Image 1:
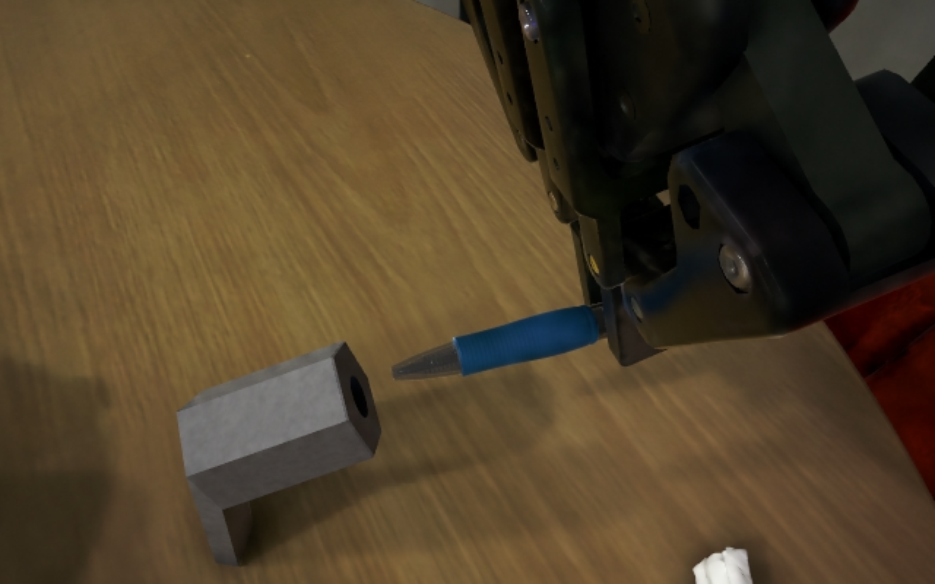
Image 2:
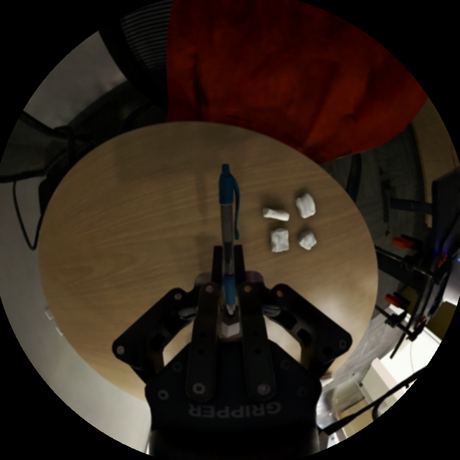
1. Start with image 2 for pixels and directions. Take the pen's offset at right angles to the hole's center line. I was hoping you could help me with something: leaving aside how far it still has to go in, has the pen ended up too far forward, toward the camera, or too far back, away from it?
forward

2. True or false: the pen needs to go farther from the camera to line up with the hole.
True

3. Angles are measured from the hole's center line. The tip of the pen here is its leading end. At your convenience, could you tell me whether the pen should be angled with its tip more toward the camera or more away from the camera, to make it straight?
Away

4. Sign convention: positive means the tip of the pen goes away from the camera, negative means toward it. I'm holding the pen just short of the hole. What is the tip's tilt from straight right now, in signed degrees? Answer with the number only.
-14

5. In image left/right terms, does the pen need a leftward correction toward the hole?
Yes

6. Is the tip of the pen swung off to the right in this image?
Yes.

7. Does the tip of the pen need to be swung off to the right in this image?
No.

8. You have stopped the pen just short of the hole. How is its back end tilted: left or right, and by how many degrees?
Left, 6°
